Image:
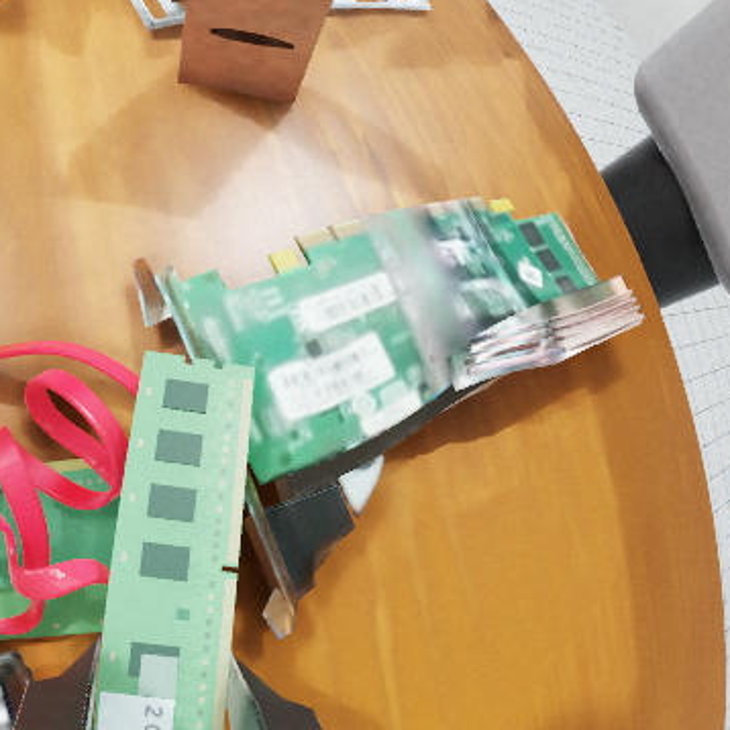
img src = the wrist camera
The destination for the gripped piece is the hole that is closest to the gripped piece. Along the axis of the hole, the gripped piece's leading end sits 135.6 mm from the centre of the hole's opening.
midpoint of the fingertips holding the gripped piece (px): (163, 649)
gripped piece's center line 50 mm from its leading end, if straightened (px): (174, 545)
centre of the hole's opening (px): (252, 38)
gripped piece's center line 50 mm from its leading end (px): (174, 542)
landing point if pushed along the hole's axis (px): (254, 38)
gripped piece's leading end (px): (200, 359)
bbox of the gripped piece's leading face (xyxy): [145, 349, 254, 369]

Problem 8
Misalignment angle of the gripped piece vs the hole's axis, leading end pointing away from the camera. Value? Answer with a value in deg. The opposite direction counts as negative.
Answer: 11.6

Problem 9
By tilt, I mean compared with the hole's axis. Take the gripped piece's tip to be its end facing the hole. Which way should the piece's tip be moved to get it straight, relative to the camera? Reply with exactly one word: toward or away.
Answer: toward
